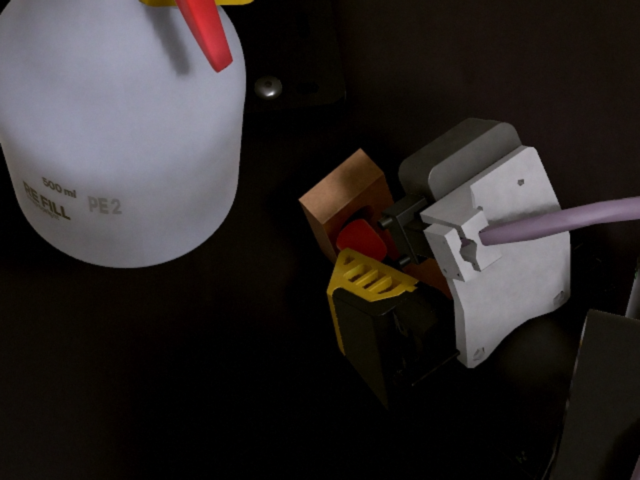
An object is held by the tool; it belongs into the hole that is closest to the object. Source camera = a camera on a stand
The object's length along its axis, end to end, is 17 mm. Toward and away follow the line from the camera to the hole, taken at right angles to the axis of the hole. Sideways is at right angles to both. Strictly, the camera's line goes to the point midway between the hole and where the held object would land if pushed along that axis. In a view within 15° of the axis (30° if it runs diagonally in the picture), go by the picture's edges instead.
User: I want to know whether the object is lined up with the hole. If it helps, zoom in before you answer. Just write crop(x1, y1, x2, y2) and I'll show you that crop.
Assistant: crop(290, 160, 400, 270)
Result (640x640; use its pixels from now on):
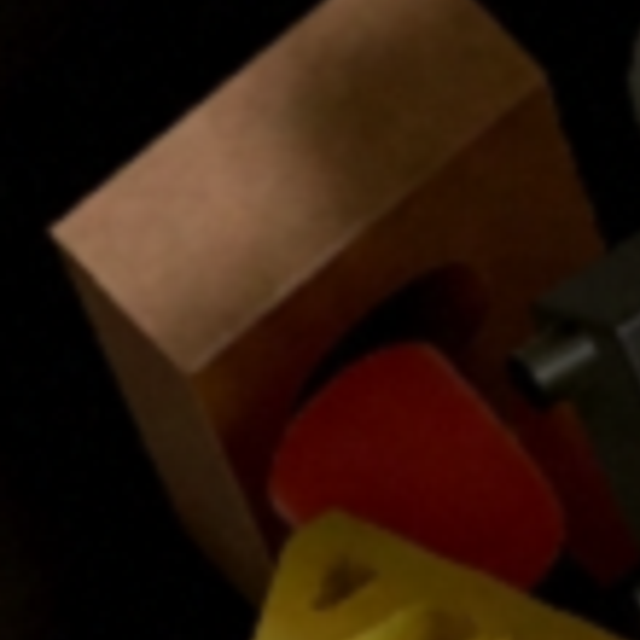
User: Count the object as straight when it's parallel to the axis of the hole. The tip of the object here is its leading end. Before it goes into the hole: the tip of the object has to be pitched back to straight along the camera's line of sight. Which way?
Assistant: Toward the lens
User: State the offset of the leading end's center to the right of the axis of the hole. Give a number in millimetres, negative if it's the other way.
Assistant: -5
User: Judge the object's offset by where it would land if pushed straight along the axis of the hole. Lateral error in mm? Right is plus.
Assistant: -5 mm
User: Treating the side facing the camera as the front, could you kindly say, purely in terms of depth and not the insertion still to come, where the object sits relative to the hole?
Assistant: In front of it
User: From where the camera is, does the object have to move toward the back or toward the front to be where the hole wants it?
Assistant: back
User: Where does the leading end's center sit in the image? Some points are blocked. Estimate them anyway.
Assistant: (352, 426)
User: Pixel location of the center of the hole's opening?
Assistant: (389, 360)
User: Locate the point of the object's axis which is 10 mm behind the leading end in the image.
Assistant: (441, 515)
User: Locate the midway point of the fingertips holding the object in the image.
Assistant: (424, 506)
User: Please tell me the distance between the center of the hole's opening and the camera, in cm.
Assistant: 94.9 cm
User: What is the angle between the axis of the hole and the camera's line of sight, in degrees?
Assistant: 67.5°
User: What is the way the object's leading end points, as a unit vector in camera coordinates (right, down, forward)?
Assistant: [-0.62, -0.64, 0.46]
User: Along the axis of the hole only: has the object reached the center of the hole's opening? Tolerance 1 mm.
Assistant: No
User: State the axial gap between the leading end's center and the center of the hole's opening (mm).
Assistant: 3 mm
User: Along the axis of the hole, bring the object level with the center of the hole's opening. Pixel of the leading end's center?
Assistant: (322, 393)
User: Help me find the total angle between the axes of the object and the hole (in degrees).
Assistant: 4.6°
